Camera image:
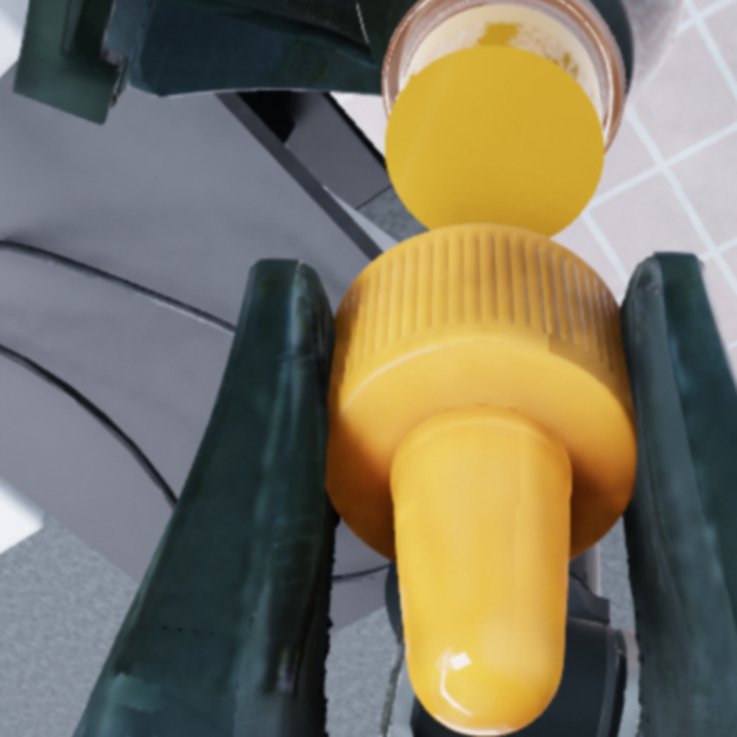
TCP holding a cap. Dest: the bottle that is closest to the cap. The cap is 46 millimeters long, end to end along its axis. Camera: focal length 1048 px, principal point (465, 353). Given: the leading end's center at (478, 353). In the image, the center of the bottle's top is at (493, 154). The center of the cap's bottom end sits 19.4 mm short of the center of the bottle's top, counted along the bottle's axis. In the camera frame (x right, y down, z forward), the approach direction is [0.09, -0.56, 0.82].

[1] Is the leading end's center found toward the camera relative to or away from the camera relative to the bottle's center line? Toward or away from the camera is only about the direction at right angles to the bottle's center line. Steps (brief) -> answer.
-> Leading end at (478, 353), bottle at (493, 154)
Gap along the axis ≈ 19.4 mm
Pushed straight on, it lands at (491, 264)
Its miss has a component of 109.0 px away from the camera
Scale that way ≈ 7.58 px/mm
Offset = 109.0 / 7.58 = 14.4 mm
So: away
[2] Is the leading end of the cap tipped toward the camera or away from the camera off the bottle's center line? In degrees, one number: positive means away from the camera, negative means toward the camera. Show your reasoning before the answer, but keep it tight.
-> Leading end at (478, 353)
30 mm back along its center line: (481, 553)
If it were straight, that would be at (449, 553)
The difference has a component of 3.3 px toward the camera
At about 8.53 px/mm, that's 3.3 / 8.53 = 0.4 mm
Its back end leans asin(0.4 / 30) = 1° that way, so its leading end points away from the camera
So: 1
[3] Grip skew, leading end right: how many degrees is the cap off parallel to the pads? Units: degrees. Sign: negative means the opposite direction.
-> 0
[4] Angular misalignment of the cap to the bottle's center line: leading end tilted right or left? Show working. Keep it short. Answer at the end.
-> Leading end at (478, 353)
30 mm back along its center line: (481, 553)
If it were straight, that would be at (449, 553)
The difference has a component of 31.2 px right
At about 11.91 px/mm, that's 31.2 / 11.91 = 2.6 mm
Its back end leans asin(2.6 / 30) = 5° that way, so its leading end points left
So: left
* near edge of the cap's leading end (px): (499, 221)
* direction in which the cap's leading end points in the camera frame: [0.00, -0.56, 0.83]
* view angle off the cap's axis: 34°
